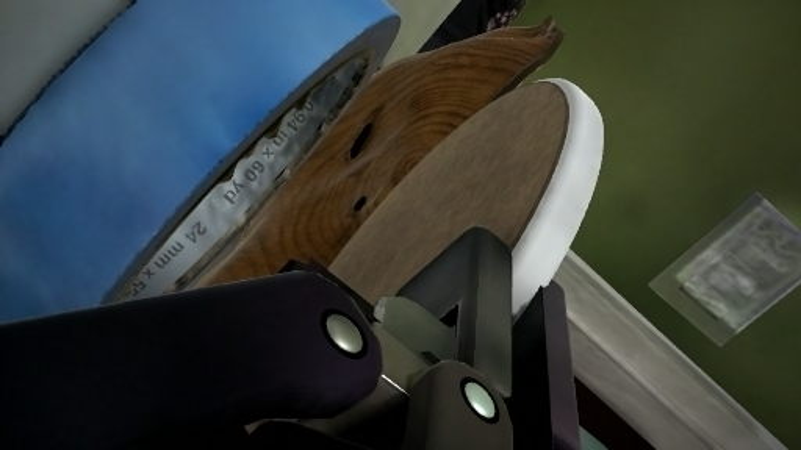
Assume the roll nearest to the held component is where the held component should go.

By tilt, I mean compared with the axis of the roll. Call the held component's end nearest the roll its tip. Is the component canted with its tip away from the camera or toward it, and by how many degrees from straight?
Tip toward the camera, 11°
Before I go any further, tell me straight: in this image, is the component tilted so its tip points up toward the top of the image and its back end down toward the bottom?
No
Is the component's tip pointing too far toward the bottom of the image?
Yes
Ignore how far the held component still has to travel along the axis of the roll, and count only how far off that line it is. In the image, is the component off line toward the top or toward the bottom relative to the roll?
Toward the top
